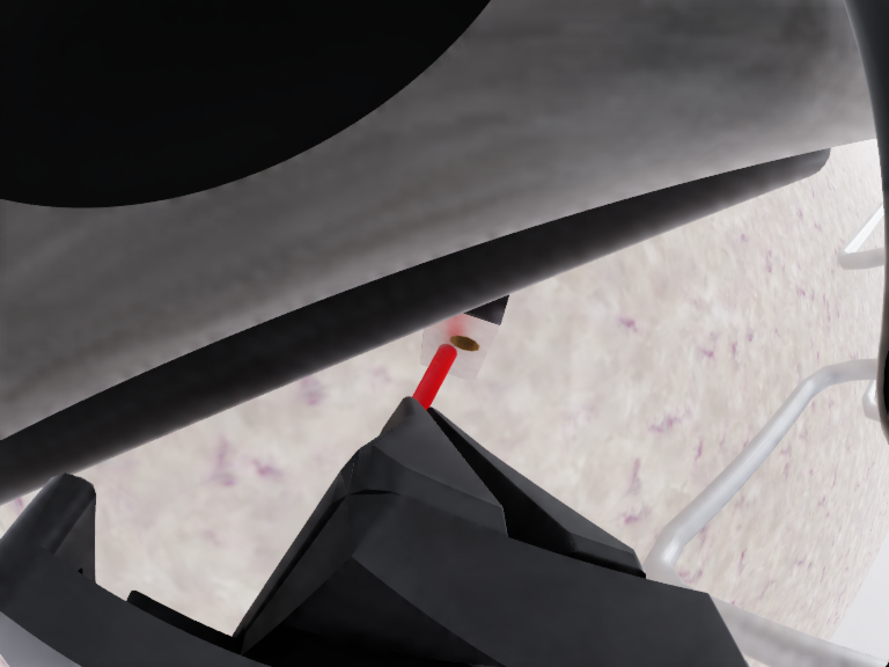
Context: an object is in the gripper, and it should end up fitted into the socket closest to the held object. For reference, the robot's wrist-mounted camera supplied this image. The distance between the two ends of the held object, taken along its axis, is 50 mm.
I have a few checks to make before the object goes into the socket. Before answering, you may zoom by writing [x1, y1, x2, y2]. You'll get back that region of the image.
[390, 290, 510, 410]
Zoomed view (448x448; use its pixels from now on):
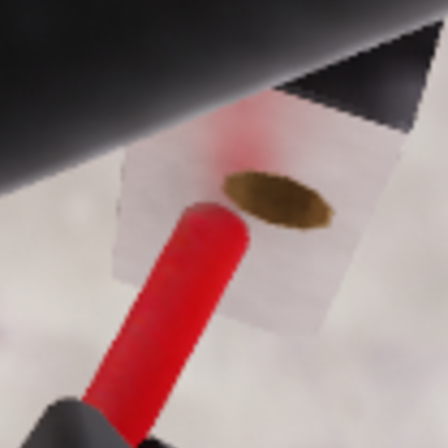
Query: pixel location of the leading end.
(226, 210)
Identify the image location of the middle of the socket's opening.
(277, 201)
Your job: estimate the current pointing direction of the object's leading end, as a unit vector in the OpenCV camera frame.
[0.46, -0.84, 0.31]
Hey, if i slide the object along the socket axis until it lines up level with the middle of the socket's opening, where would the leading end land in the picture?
(230, 199)
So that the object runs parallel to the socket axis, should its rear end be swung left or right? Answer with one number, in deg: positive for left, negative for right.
-8.6
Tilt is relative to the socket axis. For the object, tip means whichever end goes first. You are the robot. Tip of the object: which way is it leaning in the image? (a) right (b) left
a
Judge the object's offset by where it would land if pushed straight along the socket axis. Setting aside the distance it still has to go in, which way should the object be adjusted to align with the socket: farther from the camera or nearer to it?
Nearer
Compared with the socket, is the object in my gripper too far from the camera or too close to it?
It's too far from the camera.
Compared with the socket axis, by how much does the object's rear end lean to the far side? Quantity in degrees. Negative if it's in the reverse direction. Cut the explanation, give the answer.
7.5
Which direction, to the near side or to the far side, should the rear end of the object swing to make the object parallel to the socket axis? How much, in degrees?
Near side, 7.5 degrees
